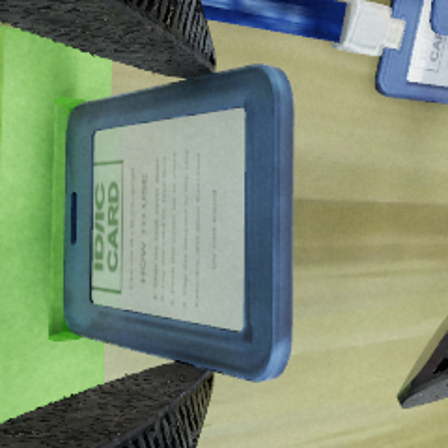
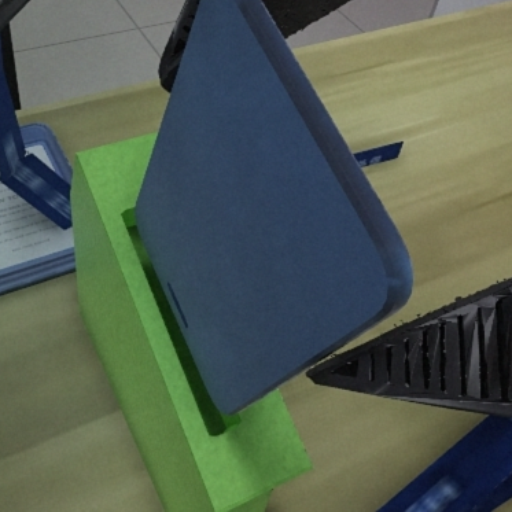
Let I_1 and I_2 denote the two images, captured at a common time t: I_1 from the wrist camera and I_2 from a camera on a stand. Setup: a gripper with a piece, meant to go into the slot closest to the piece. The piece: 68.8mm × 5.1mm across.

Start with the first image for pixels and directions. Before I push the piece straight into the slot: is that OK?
Yes. It's lined up and straight, so slide it straight in.
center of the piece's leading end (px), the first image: (71,218)
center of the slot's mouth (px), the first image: (70,218)
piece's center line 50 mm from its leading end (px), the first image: (149,219)
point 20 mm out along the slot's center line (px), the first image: (98,217)
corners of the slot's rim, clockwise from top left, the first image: (55,95), (90,100), (84,338), (48,342)
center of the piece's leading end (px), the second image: (179,310)
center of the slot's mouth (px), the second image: (178,312)
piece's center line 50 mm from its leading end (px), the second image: (220,246)
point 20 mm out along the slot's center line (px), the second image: (191,292)
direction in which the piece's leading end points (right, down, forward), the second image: [-0.21, 0.47, 0.86]
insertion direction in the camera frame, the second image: [-0.22, 0.45, 0.87]
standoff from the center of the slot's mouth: 1.9 mm
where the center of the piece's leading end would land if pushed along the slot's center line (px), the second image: (178,311)
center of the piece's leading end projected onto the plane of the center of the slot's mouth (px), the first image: (69,218)

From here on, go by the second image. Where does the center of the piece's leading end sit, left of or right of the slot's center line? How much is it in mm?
right, 0.2 mm
